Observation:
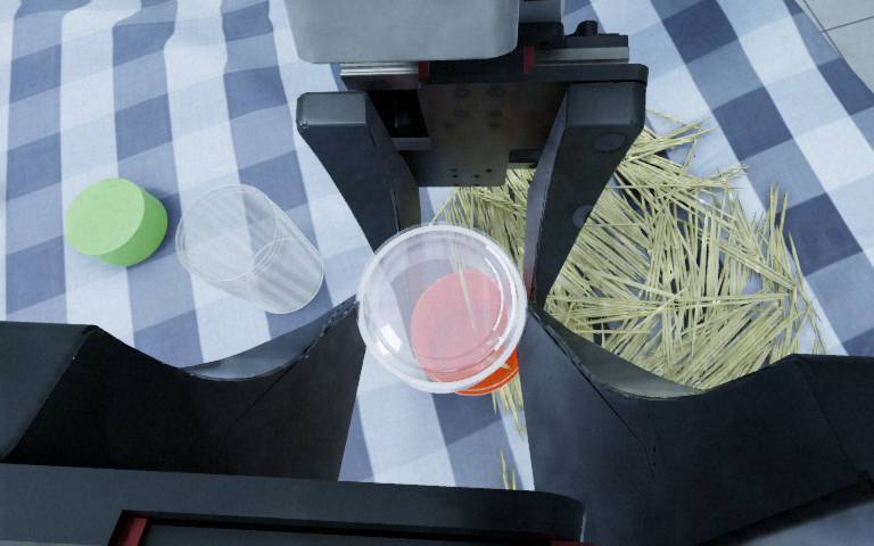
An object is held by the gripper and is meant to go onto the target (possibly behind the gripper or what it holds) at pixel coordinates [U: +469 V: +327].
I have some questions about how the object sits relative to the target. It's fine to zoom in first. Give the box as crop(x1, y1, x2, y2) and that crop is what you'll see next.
crop(280, 160, 590, 470)
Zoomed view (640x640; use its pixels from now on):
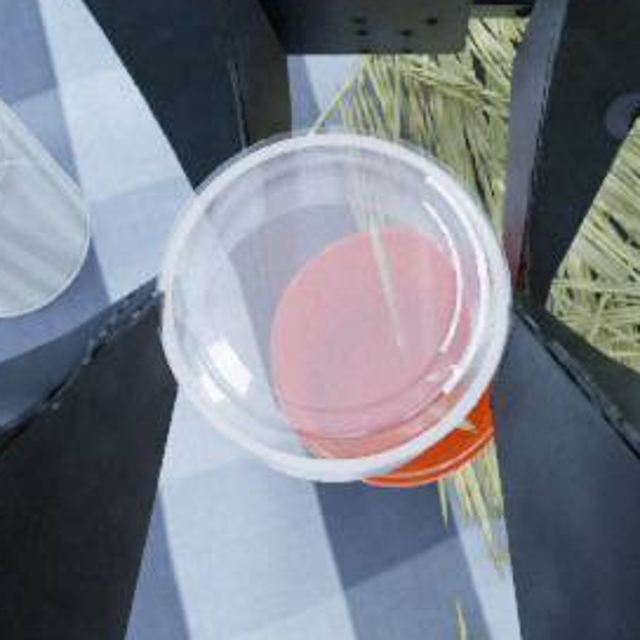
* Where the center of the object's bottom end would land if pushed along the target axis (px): (340, 348)
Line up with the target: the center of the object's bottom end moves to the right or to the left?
Right
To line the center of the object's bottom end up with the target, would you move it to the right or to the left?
Right
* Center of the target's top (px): (392, 345)
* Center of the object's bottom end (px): (334, 334)
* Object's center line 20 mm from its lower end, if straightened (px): (322, 306)
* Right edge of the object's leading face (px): (478, 333)
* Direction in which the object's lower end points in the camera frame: [0.01, 0.30, 0.95]
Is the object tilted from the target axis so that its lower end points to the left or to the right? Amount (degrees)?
5° left
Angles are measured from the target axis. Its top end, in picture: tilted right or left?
right
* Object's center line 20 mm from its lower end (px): (333, 306)
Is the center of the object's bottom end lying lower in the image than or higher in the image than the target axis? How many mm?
0.3 mm lower
